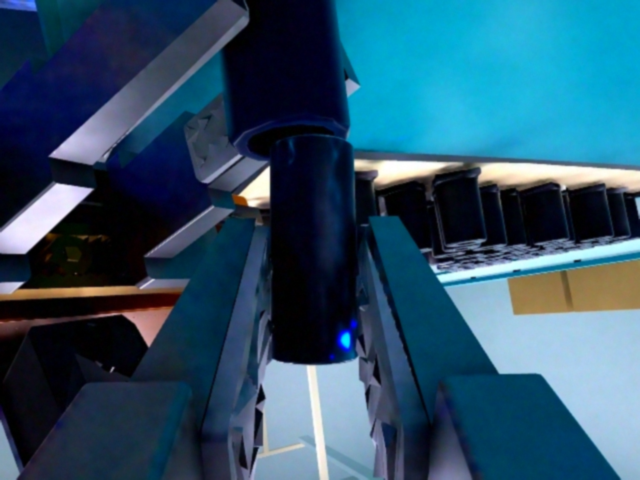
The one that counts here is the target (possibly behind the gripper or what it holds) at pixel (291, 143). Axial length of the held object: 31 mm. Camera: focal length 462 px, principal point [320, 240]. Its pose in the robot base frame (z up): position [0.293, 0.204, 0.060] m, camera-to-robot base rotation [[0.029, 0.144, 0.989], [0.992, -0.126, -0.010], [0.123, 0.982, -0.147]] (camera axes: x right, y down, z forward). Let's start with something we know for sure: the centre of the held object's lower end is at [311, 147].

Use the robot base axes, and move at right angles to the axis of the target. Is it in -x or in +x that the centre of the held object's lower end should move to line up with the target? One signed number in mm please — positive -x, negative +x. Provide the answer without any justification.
-3.1
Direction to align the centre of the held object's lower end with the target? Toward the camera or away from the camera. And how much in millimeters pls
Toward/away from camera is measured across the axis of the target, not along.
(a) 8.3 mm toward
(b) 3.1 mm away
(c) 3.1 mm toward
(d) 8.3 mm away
b
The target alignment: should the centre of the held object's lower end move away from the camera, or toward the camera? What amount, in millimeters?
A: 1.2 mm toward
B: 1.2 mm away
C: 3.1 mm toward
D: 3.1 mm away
D
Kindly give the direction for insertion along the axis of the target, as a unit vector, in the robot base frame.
[0.00, 0.00, -1.00]
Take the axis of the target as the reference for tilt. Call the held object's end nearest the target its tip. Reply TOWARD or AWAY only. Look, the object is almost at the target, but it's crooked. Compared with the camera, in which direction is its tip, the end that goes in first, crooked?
TOWARD
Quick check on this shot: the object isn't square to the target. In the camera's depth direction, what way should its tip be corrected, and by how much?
Away from the camera, 2.4°
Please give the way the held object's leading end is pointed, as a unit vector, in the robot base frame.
[-0.04, 0.11, -0.99]
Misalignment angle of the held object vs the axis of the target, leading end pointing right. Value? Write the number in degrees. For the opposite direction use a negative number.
+6.1
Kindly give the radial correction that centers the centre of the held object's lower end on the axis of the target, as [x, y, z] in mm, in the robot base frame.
[3.1, -3.2, 0.0]
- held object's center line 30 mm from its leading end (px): [314, 351]
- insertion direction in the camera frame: [-0.12, -0.98, 0.15]
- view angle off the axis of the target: 69.4°
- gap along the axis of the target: 2.2 mm
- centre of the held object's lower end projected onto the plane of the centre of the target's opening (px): [310, 133]
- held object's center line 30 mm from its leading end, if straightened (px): [337, 350]
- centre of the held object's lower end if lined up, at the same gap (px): [292, 156]
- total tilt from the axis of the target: 6.6°
